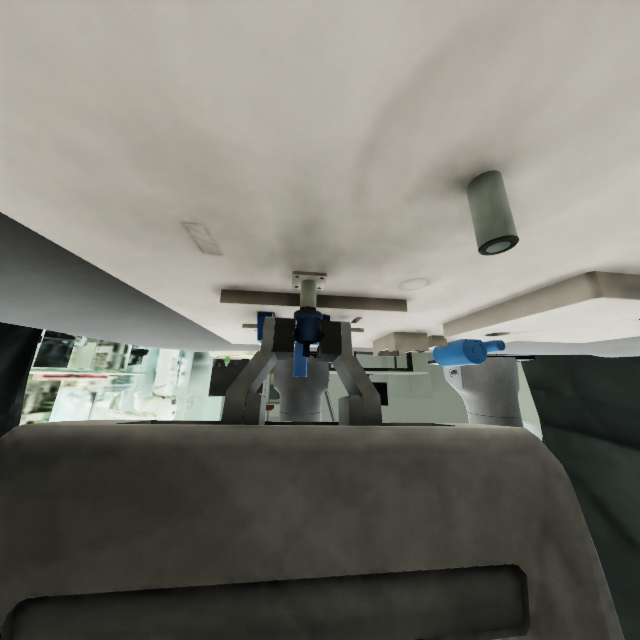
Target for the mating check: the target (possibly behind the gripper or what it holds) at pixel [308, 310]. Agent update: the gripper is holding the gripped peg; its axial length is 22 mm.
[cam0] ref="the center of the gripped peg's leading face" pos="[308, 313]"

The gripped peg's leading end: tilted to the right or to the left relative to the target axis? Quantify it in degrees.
1 degree right

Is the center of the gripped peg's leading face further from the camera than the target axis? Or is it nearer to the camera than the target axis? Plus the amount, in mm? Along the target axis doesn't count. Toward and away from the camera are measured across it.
0.6 mm further

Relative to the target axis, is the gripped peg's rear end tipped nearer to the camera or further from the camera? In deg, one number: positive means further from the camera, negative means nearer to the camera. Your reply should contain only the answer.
2

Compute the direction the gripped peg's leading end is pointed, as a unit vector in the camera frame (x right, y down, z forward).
[0.04, -0.97, 0.23]

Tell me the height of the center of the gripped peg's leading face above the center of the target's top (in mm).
1.5

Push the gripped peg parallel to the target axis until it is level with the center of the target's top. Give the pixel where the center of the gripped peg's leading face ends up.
[308, 310]

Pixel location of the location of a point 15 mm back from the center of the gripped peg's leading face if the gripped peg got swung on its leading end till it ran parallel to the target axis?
[307, 342]

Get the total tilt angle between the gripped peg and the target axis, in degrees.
2
